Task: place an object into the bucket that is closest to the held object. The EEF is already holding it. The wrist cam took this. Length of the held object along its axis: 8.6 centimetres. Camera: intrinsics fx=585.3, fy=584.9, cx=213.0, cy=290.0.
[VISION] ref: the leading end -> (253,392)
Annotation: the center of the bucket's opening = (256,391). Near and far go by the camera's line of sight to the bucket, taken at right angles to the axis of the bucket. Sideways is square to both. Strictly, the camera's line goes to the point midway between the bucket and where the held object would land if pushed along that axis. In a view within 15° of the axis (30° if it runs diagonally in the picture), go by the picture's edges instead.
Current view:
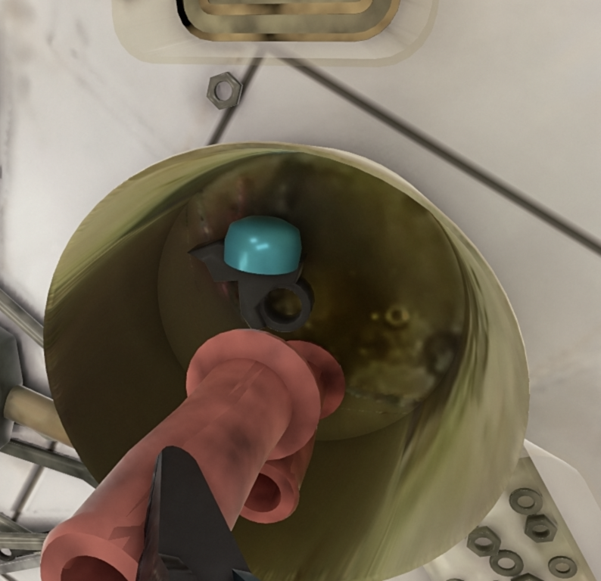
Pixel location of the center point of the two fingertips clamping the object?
(141,488)
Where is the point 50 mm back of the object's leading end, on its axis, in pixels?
(184,483)
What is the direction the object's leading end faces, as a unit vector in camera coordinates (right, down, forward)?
[0.38, -0.27, 0.88]
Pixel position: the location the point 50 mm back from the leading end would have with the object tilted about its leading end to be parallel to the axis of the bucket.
(200,495)
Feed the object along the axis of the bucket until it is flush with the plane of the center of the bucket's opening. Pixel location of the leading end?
(263,372)
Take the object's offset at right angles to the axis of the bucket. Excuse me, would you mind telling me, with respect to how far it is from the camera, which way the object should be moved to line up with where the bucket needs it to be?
Farther from the camera
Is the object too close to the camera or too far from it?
Too close
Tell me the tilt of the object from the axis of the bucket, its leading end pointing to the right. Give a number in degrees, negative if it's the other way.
5.3
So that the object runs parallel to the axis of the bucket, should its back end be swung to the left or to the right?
Right
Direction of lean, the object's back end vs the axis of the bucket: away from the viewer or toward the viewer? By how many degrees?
Toward, 0.8 degrees
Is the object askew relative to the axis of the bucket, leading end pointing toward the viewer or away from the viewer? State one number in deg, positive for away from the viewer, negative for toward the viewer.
0.8
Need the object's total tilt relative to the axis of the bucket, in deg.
5.4 degrees
